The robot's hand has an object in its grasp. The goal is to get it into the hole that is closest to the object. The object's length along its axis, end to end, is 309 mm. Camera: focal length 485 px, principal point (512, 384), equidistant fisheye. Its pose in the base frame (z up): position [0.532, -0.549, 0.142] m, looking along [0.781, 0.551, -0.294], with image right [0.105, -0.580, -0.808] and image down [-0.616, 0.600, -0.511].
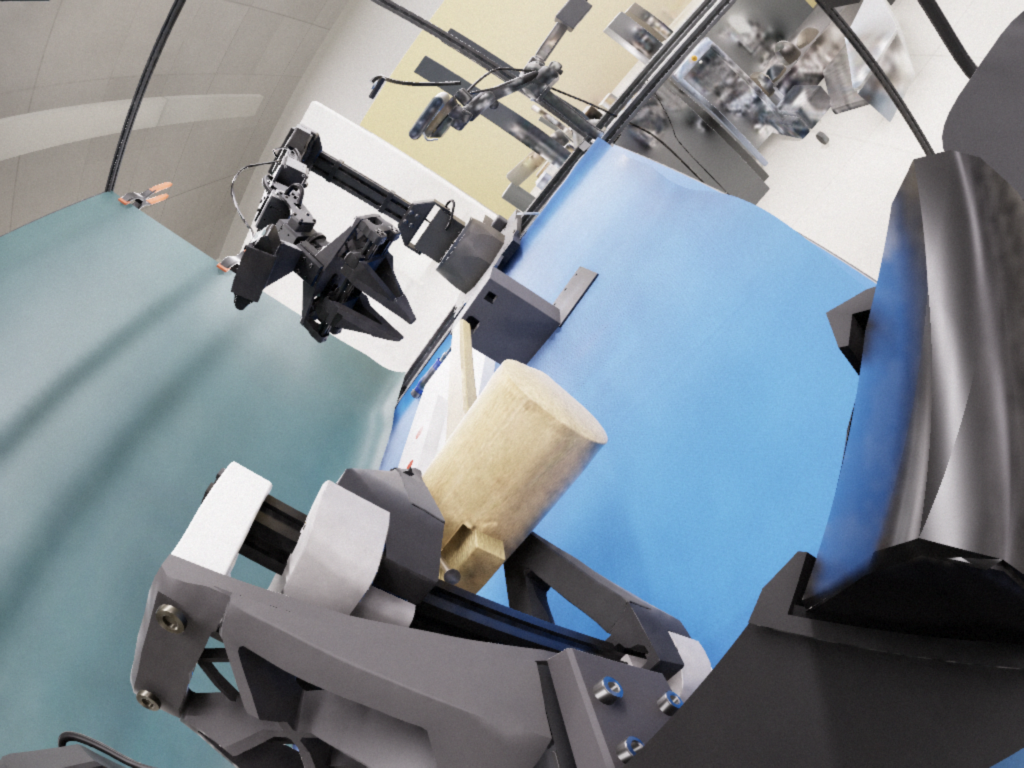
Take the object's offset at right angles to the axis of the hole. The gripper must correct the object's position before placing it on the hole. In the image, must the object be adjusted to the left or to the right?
To the right

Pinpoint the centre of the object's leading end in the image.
(461, 328)

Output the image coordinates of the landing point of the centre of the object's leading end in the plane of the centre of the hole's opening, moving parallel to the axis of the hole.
(465, 316)

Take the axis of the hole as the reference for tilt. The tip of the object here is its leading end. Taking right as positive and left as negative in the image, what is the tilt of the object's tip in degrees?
-4.7°

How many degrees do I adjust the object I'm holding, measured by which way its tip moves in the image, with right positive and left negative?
4.7°

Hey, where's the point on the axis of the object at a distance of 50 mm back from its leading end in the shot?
(461, 344)

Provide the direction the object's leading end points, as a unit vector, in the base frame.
[0.93, 0.36, -0.01]

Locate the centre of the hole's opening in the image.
(470, 325)

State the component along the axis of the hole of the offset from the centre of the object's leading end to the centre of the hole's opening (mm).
25.8 mm

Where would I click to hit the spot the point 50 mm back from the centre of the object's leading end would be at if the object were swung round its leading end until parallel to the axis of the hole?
(452, 357)

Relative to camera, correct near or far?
Far

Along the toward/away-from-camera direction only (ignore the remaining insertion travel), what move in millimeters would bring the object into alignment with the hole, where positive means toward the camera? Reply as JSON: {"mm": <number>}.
{"mm": -7.9}

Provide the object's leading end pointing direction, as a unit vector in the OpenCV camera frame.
[-0.10, -0.36, 0.93]

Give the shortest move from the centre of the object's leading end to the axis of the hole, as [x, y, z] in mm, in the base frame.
[-0.5, 5.1, -9.3]

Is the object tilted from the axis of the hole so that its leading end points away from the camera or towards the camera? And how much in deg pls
Away, 15.0°

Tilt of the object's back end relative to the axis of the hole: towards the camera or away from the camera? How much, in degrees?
Towards, 15.0°

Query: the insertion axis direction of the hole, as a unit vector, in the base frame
[1.00, 0.09, 0.00]

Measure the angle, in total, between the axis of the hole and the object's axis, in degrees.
15.7°
